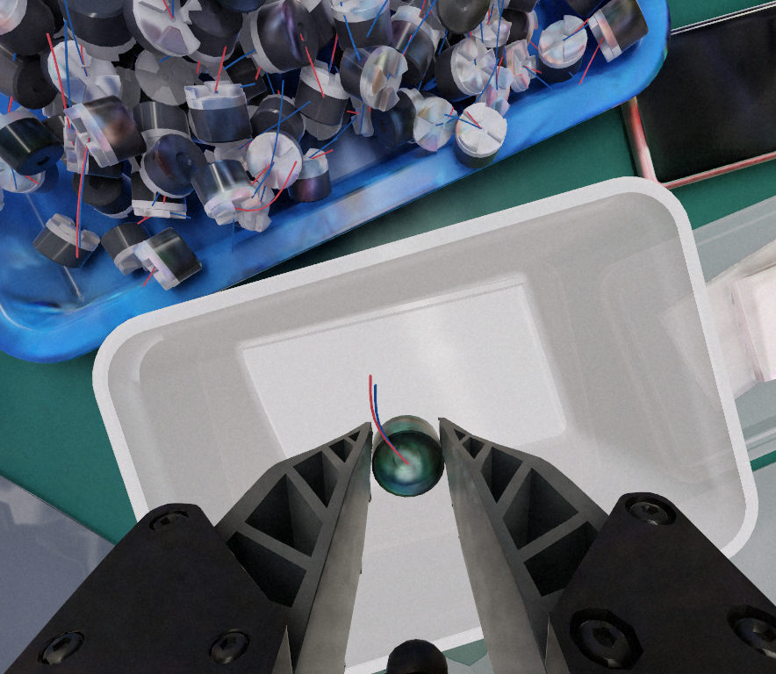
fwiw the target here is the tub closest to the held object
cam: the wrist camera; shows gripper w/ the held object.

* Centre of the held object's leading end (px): (406,445)
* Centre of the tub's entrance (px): (434,437)
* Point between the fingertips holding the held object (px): (406,446)
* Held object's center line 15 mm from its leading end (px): (409,472)
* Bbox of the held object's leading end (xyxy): [372, 413, 439, 475]
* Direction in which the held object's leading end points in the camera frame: [-0.04, -0.21, 0.98]
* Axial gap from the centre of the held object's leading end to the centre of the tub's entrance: 10.0 mm
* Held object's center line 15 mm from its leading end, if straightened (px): (409,462)
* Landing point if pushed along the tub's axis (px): (404,435)
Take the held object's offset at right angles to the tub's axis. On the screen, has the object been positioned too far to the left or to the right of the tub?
It has been positioned too far to the left.
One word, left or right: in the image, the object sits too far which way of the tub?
left
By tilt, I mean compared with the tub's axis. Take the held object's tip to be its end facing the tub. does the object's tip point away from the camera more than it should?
no
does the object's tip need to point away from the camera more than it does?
yes
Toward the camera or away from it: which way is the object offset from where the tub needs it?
Toward
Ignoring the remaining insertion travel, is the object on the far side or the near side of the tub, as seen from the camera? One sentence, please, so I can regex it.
It is on the near side.
